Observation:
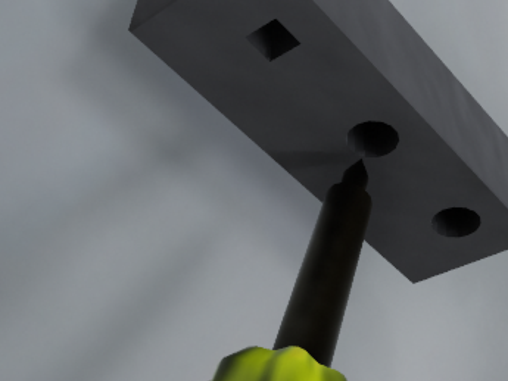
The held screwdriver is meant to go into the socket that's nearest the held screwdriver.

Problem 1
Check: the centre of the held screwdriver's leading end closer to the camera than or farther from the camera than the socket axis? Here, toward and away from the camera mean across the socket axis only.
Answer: Farther
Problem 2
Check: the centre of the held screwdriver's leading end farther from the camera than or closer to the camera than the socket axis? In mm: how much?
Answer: Farther, 5 mm
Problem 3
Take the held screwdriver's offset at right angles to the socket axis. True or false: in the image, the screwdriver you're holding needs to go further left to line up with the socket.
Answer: False
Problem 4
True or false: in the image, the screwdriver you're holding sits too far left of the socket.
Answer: True
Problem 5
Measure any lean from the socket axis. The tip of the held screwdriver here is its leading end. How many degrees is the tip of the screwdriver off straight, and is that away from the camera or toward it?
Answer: 13.5°, away from the camera
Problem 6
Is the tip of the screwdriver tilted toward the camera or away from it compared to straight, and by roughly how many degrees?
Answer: Away from the camera, 13.5°
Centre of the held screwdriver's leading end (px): (361, 158)
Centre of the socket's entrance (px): (372, 139)
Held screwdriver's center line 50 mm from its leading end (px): (307, 336)
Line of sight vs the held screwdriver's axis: 35.3 deg
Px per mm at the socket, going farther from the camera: 3.4
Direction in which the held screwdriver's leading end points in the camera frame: [0.30, -0.47, 0.83]
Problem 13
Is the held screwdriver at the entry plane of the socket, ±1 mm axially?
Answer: Yes
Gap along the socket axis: 0 mm
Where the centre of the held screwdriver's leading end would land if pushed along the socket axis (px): (361, 156)
